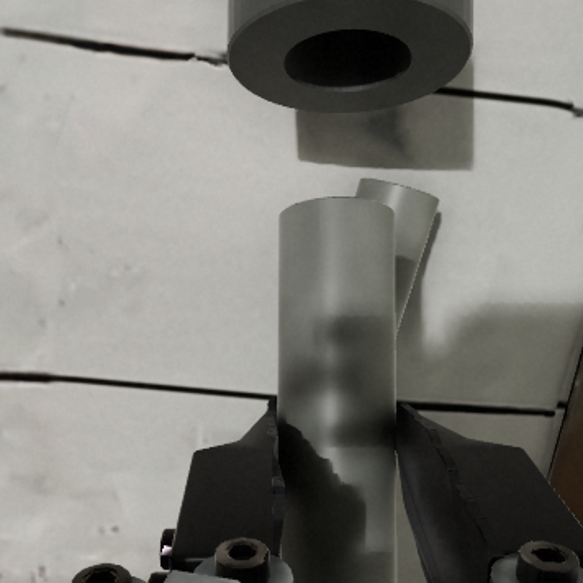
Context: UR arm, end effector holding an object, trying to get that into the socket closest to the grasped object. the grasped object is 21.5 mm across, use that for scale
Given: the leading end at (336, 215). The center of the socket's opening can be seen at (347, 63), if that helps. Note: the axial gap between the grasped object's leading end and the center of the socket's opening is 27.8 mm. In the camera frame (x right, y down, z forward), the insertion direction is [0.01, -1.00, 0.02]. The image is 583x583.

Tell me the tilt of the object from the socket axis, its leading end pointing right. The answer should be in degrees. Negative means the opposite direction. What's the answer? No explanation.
-1

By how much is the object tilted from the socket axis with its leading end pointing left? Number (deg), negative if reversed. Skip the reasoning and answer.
1

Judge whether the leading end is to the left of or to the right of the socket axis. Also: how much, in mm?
2 mm left

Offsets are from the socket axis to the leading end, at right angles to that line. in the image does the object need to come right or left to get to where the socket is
right

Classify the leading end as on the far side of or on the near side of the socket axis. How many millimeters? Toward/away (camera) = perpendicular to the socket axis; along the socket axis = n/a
2 mm to the far side

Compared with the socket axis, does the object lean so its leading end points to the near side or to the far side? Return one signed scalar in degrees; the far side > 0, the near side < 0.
3

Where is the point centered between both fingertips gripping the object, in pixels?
(332, 414)

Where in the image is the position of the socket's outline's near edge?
(348, 29)

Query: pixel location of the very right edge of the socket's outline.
(411, 60)

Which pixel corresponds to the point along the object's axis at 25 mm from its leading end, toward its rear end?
(336, 348)

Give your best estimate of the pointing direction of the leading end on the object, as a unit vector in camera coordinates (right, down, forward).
[0.01, -1.00, 0.07]

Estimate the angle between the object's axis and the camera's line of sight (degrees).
72

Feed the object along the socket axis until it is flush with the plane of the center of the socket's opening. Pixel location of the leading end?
(337, 69)

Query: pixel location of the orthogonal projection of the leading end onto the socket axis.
(345, 212)
